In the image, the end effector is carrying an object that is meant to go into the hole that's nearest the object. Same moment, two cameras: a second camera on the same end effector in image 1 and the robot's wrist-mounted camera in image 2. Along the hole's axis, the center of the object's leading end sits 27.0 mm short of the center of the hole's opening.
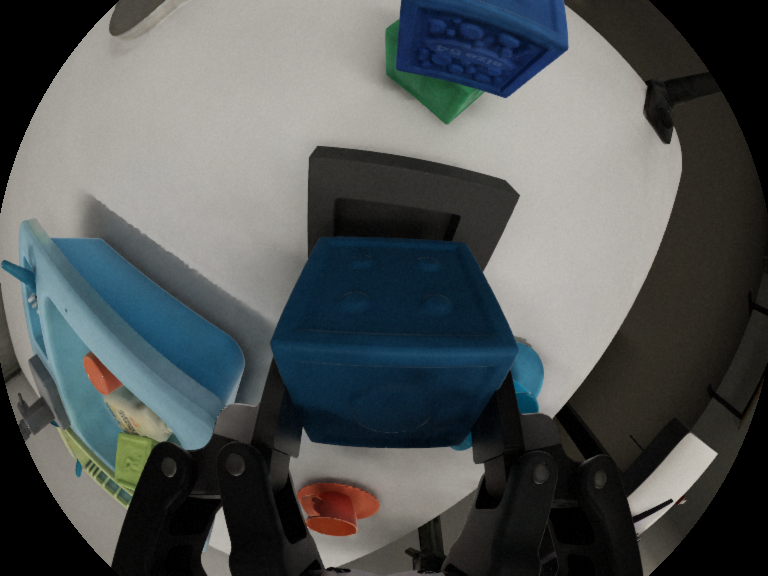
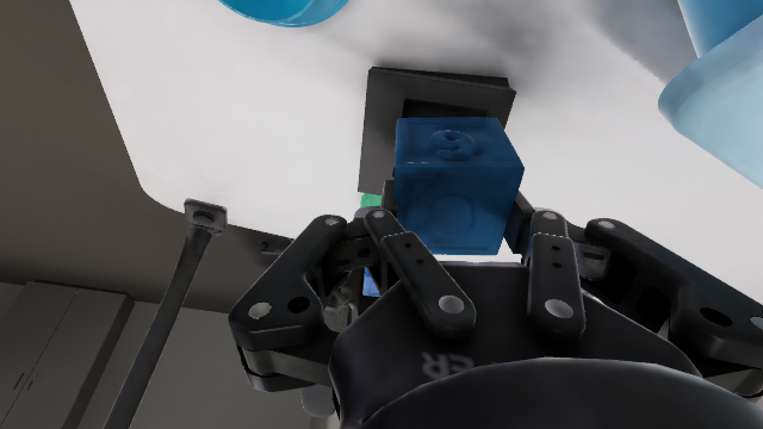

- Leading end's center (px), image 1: (389, 296)
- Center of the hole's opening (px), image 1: (388, 255)
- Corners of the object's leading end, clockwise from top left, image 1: (318, 234), (467, 240), (443, 343), (330, 339)
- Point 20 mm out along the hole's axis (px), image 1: (390, 284)
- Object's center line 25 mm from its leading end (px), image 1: (389, 340)
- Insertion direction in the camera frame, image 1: [-0.02, -0.71, 0.71]
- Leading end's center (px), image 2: (441, 159)
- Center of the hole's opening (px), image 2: (438, 146)
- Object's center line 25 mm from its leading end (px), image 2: (445, 182)
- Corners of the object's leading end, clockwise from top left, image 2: (396, 116), (497, 116), (479, 196), (396, 195)
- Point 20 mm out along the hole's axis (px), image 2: (440, 156)
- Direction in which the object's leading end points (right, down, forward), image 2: [0.06, -0.64, 0.77]
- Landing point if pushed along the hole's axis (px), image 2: (439, 146)
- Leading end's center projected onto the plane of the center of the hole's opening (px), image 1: (387, 256)

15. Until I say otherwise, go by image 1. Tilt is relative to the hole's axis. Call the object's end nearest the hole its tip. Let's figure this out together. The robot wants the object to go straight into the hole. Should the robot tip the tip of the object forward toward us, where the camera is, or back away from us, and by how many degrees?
Forward toward us, 10 degrees.

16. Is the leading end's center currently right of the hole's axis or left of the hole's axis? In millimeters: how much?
0.6 mm left

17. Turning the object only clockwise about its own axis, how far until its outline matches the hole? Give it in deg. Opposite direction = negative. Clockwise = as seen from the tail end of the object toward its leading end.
8

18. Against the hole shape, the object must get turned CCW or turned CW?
CW

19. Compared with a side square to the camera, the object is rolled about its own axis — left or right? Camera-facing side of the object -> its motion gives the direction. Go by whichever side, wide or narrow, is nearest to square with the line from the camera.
Right

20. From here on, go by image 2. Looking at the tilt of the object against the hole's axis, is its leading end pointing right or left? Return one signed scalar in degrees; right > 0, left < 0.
0

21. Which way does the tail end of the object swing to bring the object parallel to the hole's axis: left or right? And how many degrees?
0 deg

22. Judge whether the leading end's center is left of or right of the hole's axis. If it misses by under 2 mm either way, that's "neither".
neither

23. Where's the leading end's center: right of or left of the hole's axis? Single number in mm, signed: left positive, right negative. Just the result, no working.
-0.6
